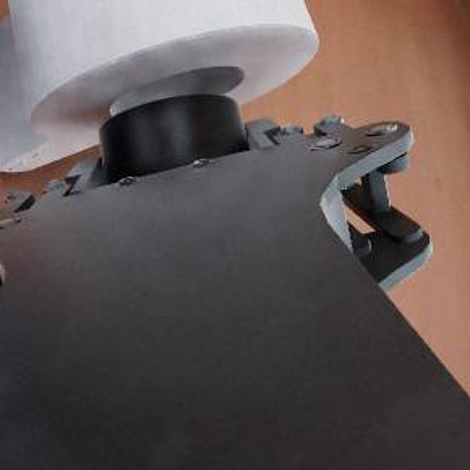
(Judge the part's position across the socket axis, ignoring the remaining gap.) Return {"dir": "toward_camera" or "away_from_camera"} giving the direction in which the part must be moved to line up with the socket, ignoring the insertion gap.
{"dir": "away_from_camera"}
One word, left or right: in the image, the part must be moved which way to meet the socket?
right
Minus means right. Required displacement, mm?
-5.1 mm
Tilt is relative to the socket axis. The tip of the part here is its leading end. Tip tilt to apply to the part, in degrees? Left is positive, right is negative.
+3.6°
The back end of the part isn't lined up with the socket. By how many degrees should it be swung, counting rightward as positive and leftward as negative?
+3.6°
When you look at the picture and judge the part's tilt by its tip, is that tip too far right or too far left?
The tip is too far right.
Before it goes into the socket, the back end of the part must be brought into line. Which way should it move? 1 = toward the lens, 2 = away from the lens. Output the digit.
2
